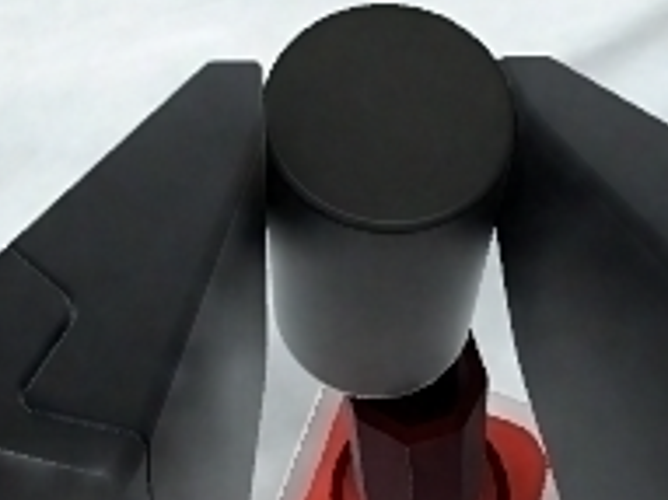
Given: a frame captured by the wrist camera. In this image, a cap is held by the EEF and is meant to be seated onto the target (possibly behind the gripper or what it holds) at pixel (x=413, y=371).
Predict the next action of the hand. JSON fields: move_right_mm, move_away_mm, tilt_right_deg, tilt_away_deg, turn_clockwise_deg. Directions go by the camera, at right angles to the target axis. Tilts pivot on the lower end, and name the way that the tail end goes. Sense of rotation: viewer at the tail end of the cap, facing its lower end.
{"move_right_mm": 3.0, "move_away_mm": -3.9, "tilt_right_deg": -4, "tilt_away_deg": 4, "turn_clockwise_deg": 0}
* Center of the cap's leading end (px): [372, 299]
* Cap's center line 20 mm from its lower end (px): [380, 201]
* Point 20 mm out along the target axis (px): [408, 267]
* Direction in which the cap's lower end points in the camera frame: [0.04, 0.57, 0.82]
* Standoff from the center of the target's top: 6.2 mm
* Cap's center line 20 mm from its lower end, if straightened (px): [361, 183]
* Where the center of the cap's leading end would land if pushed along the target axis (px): [375, 330]
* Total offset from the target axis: 4.9 mm
